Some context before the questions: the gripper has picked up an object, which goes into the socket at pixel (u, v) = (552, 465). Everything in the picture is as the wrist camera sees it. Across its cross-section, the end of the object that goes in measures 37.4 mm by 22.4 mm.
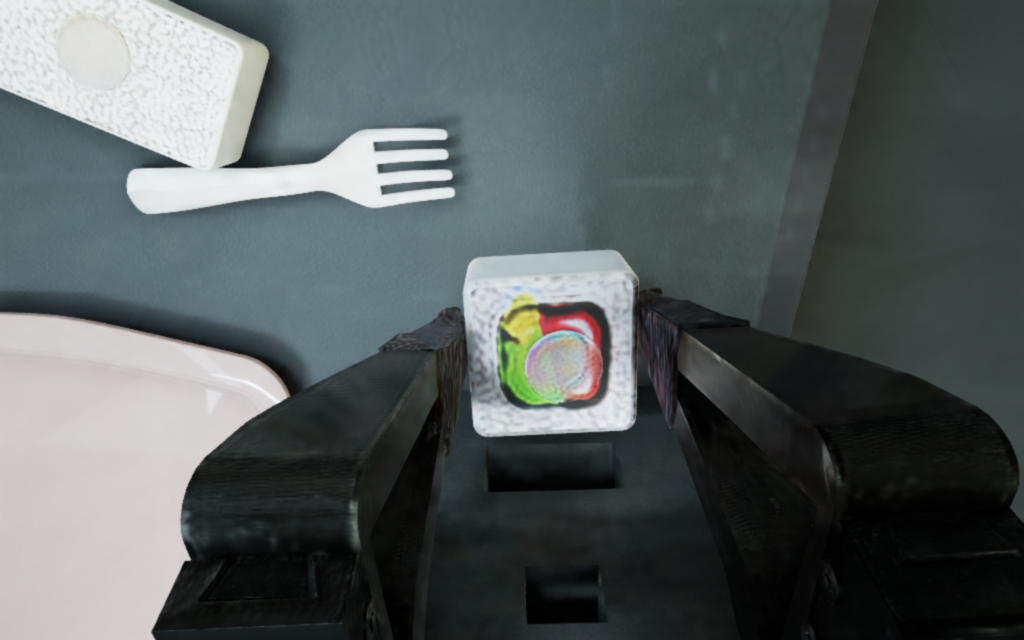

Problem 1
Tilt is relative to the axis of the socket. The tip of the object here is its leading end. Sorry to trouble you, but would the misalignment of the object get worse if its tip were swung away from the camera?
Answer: No
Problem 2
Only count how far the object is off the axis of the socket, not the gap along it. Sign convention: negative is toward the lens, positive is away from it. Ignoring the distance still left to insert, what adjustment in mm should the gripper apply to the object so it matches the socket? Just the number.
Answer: 18.2
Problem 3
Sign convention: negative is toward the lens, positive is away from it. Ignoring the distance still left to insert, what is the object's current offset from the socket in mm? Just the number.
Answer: -18.2
